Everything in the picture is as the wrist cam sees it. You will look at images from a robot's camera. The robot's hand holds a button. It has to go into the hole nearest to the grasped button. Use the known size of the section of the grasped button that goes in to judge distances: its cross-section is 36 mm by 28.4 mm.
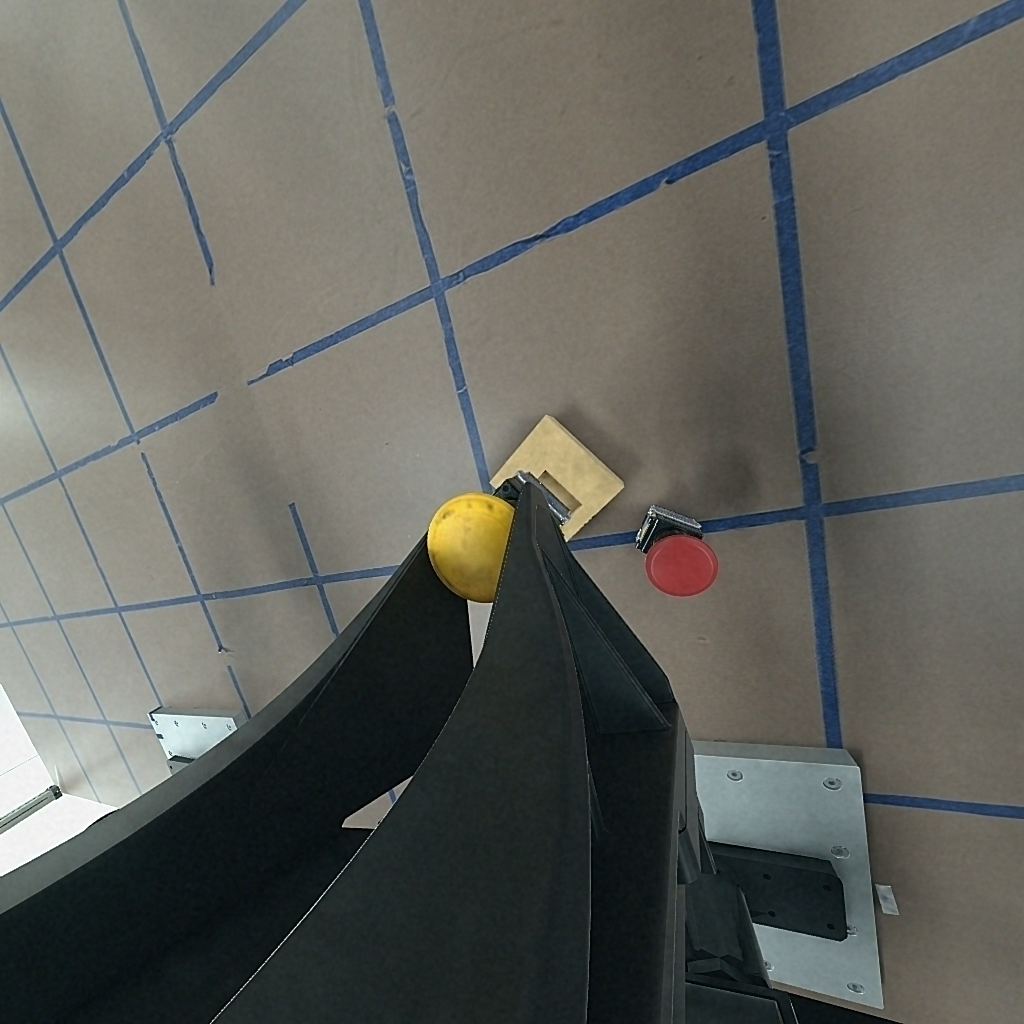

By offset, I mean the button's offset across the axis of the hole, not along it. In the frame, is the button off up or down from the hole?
up
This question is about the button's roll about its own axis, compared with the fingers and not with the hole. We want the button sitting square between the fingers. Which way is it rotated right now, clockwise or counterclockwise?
Right now it's rotated counterclockwise, by 25°.
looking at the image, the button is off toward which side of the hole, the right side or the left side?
the right side
